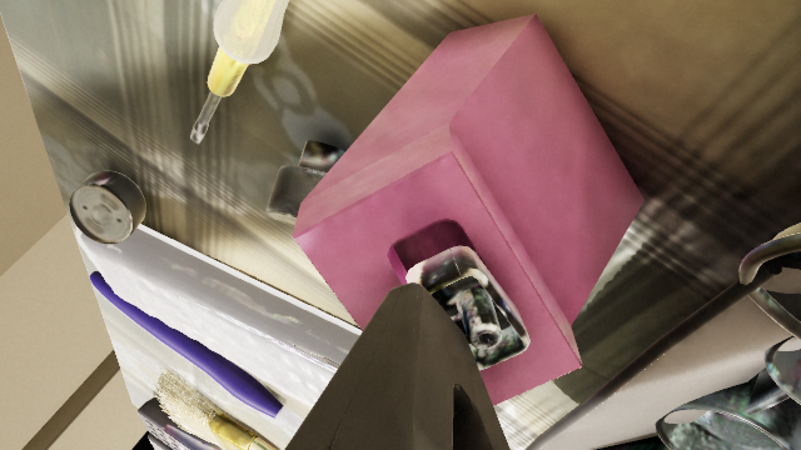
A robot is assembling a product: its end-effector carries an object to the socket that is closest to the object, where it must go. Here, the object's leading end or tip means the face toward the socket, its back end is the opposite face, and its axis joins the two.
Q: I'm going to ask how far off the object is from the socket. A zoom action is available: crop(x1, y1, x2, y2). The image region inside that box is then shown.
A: crop(300, 110, 580, 390)
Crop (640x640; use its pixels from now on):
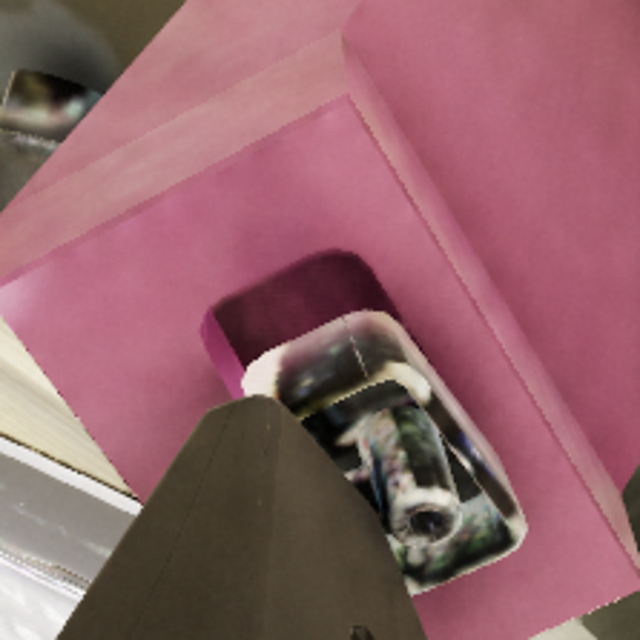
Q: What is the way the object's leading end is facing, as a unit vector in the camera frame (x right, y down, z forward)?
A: [-0.10, -0.60, 0.80]
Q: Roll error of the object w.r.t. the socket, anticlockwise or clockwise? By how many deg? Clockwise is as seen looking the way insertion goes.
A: anticlockwise, 1 degree
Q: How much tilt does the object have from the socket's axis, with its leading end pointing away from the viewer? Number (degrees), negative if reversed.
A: -10
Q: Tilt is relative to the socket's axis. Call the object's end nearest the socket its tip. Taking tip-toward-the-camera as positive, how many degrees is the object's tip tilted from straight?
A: 10 degrees
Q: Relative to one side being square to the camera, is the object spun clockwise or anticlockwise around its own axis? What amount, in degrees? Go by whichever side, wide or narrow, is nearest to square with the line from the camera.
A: anticlockwise, 18 degrees
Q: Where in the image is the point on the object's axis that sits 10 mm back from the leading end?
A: (399,528)
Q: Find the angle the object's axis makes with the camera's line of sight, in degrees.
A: 43 degrees
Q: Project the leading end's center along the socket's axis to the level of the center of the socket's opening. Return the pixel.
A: (369,385)
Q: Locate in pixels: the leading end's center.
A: (373,418)
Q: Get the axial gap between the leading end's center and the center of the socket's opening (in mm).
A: 4 mm
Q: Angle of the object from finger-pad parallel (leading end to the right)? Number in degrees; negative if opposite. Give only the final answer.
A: -10
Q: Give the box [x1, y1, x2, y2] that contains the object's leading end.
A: [244, 301, 497, 527]
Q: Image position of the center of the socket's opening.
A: (337,392)
